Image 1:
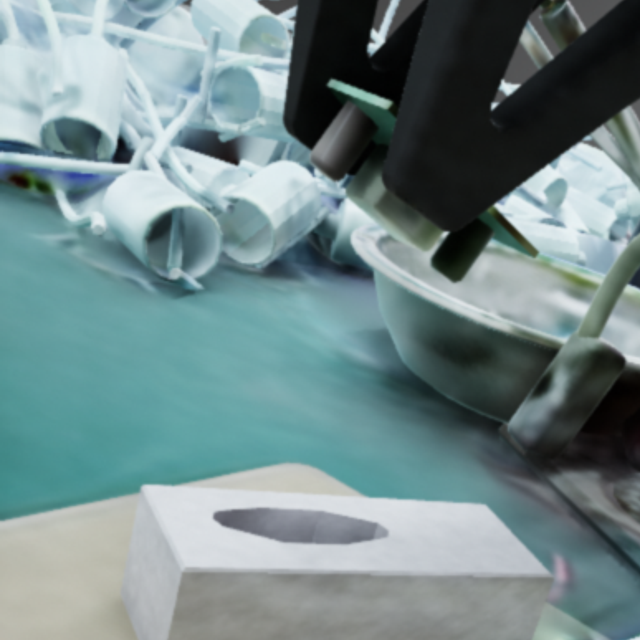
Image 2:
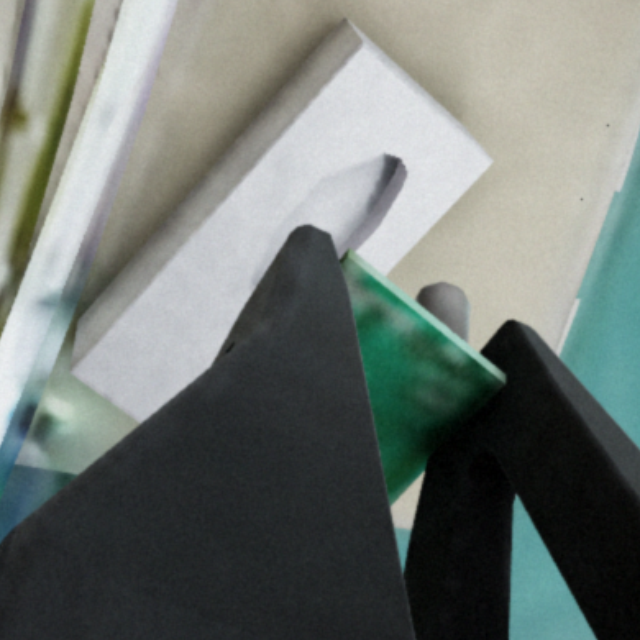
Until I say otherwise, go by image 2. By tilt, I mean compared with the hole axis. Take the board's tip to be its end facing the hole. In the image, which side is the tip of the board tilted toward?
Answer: Right
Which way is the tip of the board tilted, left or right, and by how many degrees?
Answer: Right, 17.2 degrees
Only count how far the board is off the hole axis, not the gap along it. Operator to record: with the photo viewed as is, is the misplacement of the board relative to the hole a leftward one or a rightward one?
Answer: Leftward
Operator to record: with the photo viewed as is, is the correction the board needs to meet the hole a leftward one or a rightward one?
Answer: Rightward
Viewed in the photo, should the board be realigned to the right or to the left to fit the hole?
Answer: Right
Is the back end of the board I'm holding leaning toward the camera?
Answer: No.
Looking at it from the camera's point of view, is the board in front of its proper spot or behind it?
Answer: front
